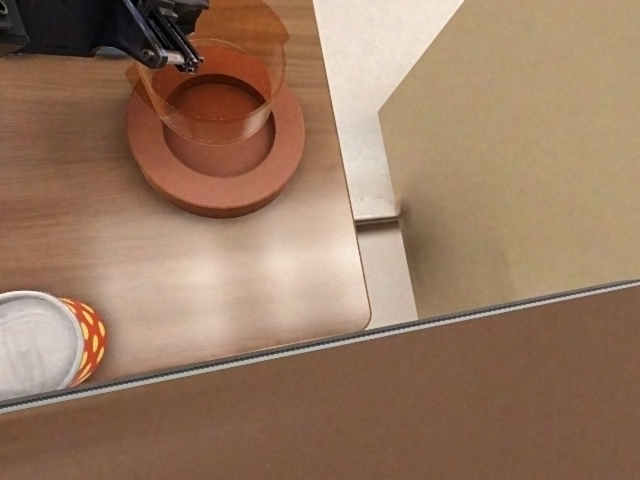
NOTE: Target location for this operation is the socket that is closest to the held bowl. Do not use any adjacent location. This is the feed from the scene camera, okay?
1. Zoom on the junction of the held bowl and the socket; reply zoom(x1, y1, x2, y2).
zoom(70, 10, 320, 260)
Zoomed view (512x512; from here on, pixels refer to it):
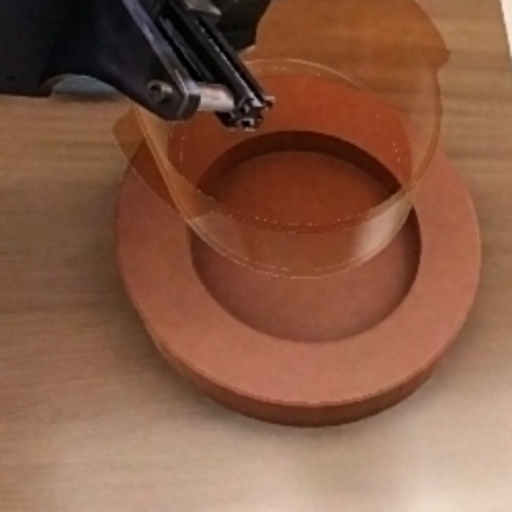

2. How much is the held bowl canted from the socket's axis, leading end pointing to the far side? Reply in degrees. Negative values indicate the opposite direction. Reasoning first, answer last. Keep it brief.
Leading end at (294, 165)
30 mm back along its center line: (292, 109)
If it were straight, that would be at (292, 107)
The difference has a component of 1.9 px to the near side
At about 3.12 px/mm, that's 1.9 / 3.12 = 0.6 mm
Its top leans asin(0.6 / 30) = 1° that way, so its leading end points to the far side
Answer: 1

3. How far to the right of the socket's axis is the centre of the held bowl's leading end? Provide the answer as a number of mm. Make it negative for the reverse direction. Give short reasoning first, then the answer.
Leading end at (294, 165), socket at (307, 234)
Gap along the axis ≈ 34.7 mm
Pushed straight in, it lands at (295, 217)
Its miss has a component of 12.0 px left
Scale that way ≈ 2.82 px/mm
Offset = 12.0 / 2.82 = 4.3 mm
Answer: -4.3

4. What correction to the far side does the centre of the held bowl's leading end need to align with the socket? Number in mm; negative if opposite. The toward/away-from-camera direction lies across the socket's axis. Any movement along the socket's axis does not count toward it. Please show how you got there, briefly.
Leading end at (294, 165), socket at (307, 234)
Gap along the axis ≈ 34.7 mm
Pushed straight in, it lands at (295, 217)
Its miss has a component of 16.2 px to the far side
Scale that way ≈ 2.53 px/mm
Offset = 16.2 / 2.53 = 6.4 mm
Answer: -6.4

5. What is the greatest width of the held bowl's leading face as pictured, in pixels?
255 px

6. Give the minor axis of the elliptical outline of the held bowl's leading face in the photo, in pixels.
219 px

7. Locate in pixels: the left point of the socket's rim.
(185, 226)

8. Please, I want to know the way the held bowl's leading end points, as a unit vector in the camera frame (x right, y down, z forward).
[-0.25, 0.16, 0.96]
